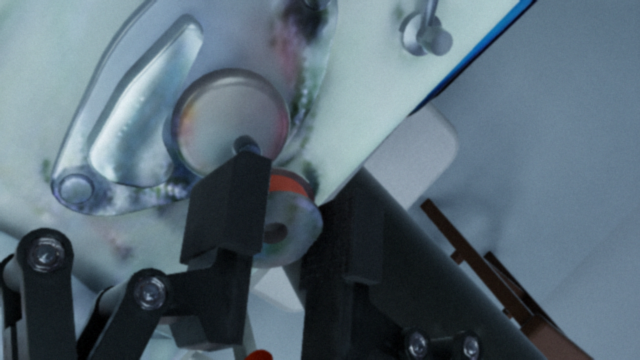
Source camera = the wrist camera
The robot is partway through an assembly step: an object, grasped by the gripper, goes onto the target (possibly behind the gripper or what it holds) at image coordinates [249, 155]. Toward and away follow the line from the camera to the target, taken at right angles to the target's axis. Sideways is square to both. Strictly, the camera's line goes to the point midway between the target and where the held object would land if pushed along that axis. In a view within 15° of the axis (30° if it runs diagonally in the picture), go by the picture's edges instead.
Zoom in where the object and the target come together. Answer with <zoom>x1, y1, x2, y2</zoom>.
<zoom>160, 120, 350, 310</zoom>
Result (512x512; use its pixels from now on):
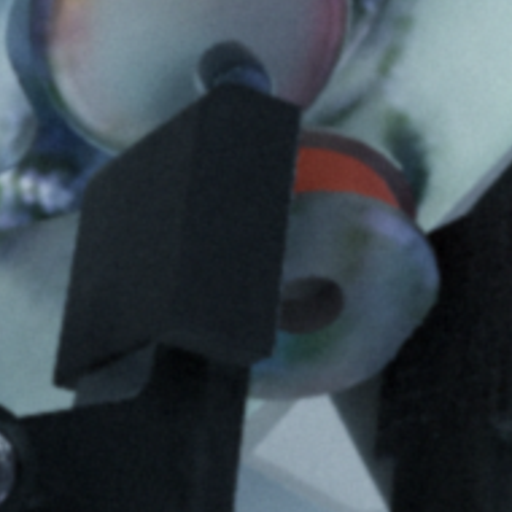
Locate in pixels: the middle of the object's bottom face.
(284, 228)
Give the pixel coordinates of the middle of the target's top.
(241, 94)
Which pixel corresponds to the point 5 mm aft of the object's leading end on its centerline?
(294, 270)
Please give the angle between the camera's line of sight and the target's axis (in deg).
29 degrees
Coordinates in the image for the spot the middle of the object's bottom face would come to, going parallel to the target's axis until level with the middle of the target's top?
(267, 198)
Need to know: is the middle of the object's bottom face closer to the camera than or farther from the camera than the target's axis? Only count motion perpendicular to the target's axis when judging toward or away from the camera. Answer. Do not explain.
farther
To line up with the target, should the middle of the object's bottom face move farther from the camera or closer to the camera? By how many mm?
closer, 9.7 mm
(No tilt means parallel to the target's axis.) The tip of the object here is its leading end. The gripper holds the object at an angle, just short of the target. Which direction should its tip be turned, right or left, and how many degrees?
Left, 11 degrees
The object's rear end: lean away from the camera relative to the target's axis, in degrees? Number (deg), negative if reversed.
7
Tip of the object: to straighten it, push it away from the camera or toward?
Away
